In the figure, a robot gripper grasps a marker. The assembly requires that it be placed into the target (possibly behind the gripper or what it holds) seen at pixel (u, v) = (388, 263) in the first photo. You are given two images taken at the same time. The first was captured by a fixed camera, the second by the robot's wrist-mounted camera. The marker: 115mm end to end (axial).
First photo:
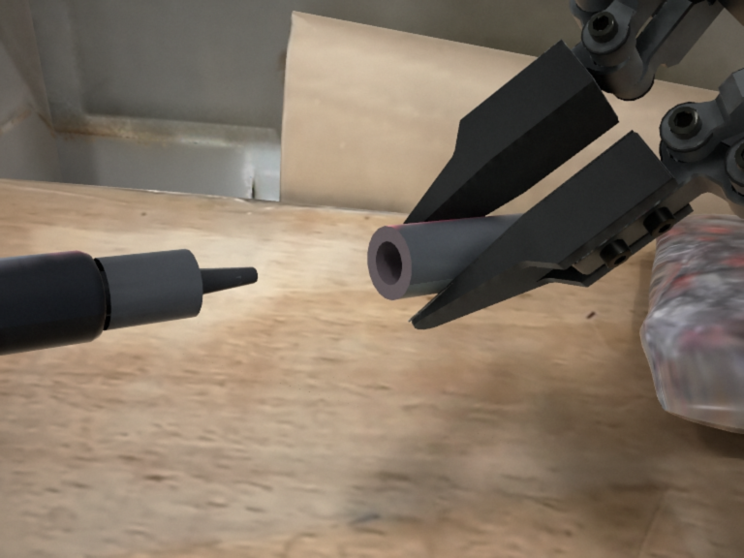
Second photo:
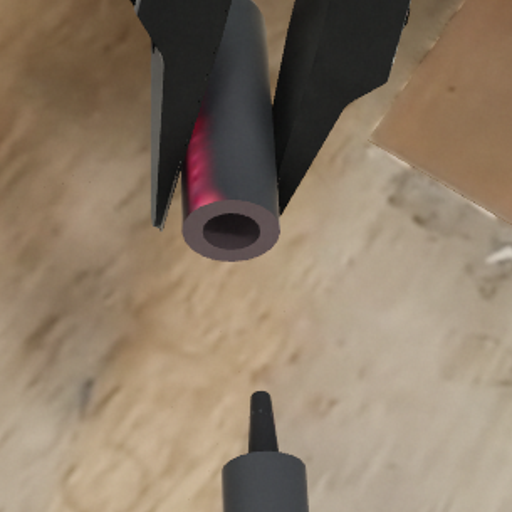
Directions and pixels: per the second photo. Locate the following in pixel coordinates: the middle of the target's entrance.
[231, 231]
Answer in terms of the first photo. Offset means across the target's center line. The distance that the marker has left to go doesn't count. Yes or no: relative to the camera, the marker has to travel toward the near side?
No
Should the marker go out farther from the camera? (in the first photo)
Yes
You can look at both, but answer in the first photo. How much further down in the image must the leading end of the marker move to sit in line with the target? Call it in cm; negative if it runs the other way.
0.1
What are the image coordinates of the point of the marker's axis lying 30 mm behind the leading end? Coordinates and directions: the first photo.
[82, 296]
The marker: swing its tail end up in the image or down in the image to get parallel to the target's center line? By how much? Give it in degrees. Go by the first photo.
0 degrees
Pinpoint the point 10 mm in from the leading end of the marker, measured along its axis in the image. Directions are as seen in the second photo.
[263, 456]
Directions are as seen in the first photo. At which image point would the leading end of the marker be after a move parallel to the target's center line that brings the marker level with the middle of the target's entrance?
[401, 257]
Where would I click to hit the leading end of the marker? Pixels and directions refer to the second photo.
[260, 394]
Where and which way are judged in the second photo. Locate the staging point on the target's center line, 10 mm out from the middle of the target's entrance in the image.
[233, 282]
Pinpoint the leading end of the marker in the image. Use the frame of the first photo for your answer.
[255, 274]
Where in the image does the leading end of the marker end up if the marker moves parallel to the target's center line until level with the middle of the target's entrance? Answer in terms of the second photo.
[250, 217]
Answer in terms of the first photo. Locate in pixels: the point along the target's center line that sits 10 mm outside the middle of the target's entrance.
[348, 268]
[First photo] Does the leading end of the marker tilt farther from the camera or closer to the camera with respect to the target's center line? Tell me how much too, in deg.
closer, 1 degree
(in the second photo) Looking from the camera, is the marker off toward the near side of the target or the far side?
Near side
